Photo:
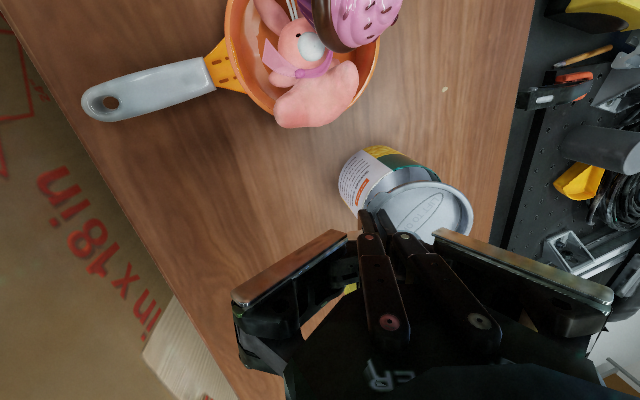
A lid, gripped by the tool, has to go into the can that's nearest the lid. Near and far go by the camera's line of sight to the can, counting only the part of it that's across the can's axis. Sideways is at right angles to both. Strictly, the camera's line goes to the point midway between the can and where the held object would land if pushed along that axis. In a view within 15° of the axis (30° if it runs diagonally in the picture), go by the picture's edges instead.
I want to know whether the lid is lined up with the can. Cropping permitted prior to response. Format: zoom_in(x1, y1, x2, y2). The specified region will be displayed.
zoom_in(320, 140, 500, 320)
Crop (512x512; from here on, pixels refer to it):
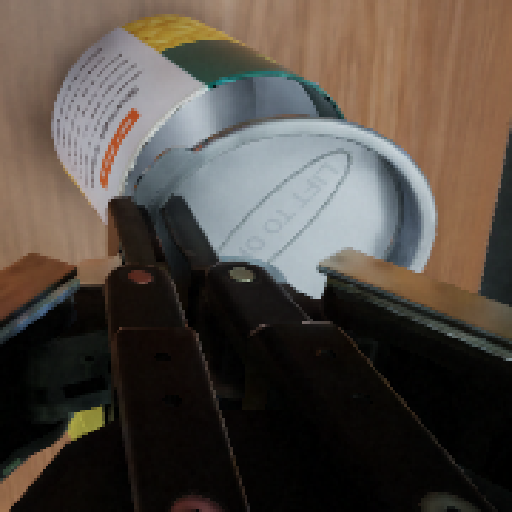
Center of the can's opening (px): x=239, y=193
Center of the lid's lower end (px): x=270, y=225
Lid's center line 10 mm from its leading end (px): x=281, y=250
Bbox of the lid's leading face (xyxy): [143, 112, 405, 321]
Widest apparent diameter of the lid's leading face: 266 px
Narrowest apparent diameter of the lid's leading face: 204 px
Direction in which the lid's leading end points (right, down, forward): [0.08, -0.50, 0.86]
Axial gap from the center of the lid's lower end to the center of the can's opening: 12 mm
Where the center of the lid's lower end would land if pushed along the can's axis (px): x=244, y=202

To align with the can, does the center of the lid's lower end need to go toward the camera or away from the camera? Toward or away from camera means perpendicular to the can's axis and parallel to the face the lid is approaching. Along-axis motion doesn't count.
Toward

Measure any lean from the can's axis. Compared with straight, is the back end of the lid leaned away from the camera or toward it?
Toward the camera
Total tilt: 18°
